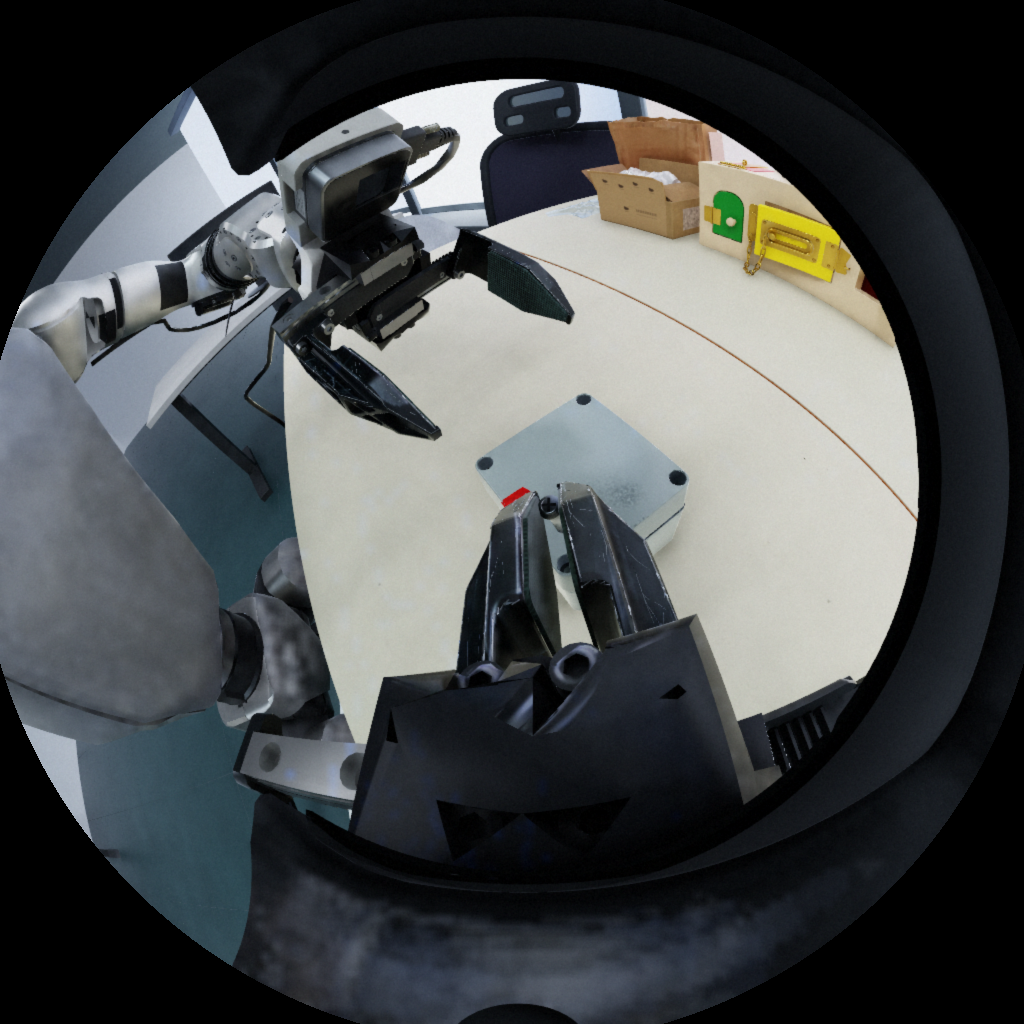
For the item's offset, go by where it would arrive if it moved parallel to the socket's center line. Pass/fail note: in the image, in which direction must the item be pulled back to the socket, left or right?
Left
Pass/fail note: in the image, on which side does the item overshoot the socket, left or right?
Right
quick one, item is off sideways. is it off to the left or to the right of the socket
to the right
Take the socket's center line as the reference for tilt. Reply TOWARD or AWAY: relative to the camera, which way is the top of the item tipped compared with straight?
TOWARD
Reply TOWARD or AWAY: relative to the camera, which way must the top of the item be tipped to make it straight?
AWAY
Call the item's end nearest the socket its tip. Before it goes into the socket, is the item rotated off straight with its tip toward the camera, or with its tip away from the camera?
It's rotated with its tip away from the camera.
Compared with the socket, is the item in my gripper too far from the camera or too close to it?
It's too far from the camera.
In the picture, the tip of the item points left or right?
right
